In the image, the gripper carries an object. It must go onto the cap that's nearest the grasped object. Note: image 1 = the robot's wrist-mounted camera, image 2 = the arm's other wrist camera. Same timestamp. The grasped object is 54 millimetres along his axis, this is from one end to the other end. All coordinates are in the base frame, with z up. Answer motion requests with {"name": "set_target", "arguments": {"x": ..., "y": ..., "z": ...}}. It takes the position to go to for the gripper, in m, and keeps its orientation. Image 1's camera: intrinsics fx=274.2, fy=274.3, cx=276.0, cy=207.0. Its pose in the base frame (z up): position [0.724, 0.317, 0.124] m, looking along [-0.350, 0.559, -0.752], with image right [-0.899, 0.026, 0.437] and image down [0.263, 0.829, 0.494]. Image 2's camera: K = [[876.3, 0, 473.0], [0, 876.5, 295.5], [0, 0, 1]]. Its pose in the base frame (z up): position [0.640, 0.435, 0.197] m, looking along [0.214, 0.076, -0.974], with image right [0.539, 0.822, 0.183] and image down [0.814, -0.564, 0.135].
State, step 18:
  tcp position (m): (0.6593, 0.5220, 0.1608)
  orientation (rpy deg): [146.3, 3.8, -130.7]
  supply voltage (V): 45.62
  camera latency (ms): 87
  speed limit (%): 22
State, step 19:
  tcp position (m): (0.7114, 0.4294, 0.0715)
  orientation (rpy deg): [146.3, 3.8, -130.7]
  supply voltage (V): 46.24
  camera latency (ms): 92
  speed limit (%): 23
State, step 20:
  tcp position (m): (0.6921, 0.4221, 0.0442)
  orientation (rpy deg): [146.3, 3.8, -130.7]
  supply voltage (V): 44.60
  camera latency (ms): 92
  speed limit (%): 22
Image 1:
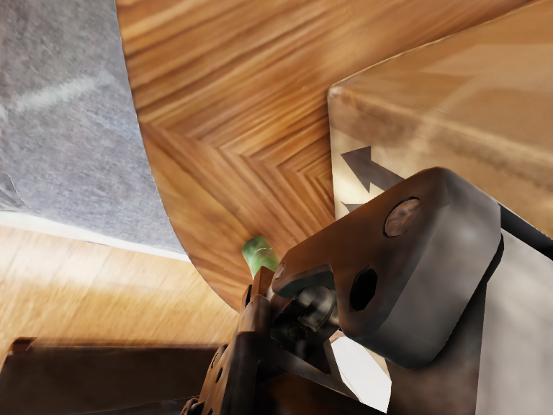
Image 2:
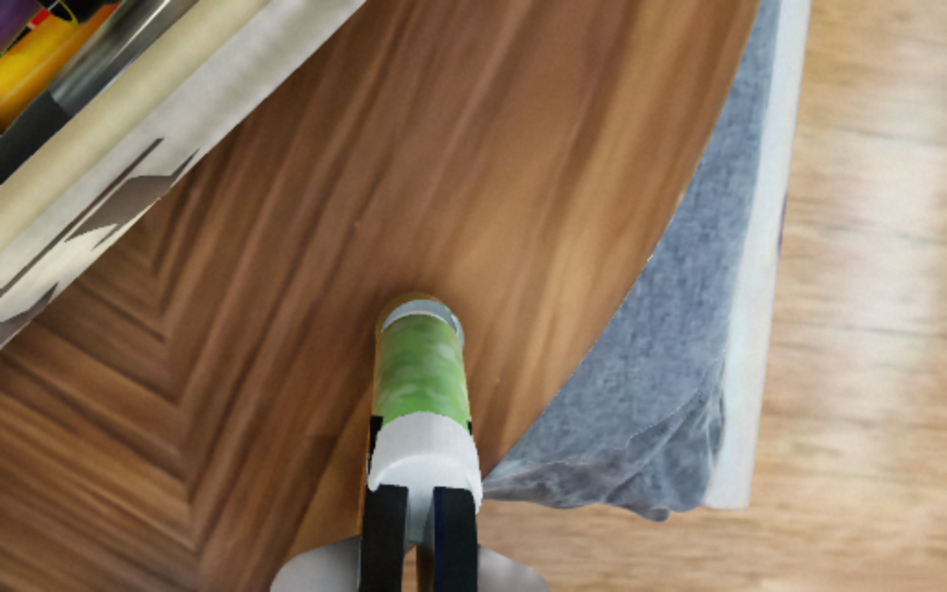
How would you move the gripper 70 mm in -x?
{"name": "set_target", "arguments": {"x": 0.6221, "y": 0.4221, "z": 0.0442}}
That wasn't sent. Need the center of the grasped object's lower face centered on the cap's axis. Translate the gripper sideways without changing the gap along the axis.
{"name": "set_target", "arguments": {"x": 0.6920, "y": 0.4229, "z": 0.0442}}
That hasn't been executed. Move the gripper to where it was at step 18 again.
{"name": "set_target", "arguments": {"x": 0.6593, "y": 0.5220, "z": 0.1608}}
